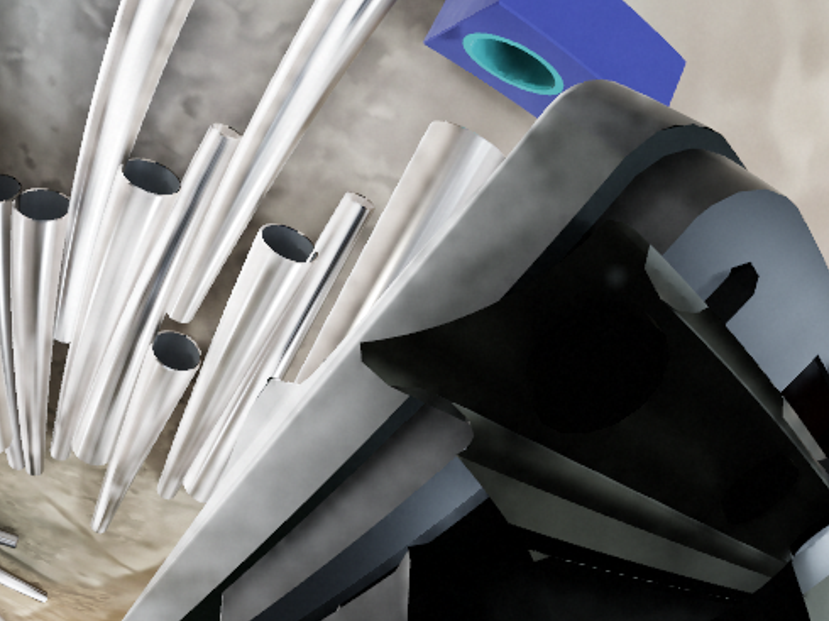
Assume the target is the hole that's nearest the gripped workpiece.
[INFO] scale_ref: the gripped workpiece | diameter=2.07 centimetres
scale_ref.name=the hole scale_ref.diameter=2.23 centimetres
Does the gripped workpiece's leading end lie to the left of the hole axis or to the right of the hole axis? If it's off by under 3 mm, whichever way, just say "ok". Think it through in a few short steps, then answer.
Leading end at (469, 144), hole at (512, 65)
Gap along the axis ≈ 23.5 mm
Pushed straight in, it lands at (511, 63)
Its miss has a component of 2.4 px to the left
Scale that way ≈ 4.2 px/mm
Offset = 2.4 / 4.2 = 0.6 mm
Answer: ok
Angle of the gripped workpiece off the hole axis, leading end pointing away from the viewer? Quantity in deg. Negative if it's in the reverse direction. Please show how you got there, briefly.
If it were straight, the gripped workpiece would be seen about 78° from end-on
It's seen about 73° from end-on
Its back end leans 78 - 73 = 5° toward the viewer, so its leading end points away from the viewer
Answer: +5
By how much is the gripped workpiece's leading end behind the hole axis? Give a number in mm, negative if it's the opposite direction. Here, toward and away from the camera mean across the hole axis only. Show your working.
Leading end at (469, 144), hole at (512, 65)
Gap along the axis ≈ 23.5 mm
Pushed straight in, it lands at (511, 63)
Its miss has a component of 0.7 px toward the viewer
Scale that way ≈ 1.49 px/mm
Offset = 0.7 / 1.49 = 0.5 mm
Answer: -0.5
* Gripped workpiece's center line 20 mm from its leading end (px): (429, 216)
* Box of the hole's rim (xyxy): [470, 38, 555, 90]
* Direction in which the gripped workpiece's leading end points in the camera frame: [0.49, -0.86, -0.13]
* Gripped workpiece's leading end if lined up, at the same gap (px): (471, 146)
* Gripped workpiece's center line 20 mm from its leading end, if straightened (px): (431, 219)
